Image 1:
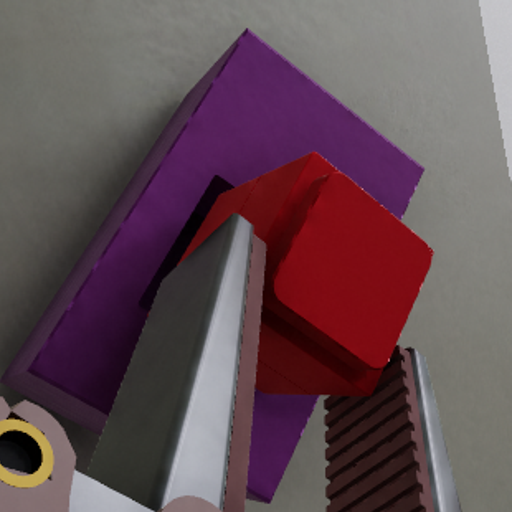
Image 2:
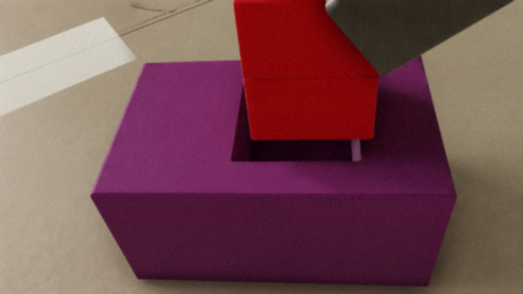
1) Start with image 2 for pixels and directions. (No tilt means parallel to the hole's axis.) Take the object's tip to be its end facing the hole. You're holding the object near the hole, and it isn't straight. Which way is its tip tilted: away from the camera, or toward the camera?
toward

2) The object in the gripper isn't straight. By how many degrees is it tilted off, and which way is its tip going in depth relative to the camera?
5.1°, tip toward the camera

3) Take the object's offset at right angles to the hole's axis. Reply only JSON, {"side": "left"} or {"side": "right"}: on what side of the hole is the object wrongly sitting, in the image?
{"side": "right"}

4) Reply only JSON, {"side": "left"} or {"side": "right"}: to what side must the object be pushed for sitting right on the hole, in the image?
{"side": "left"}
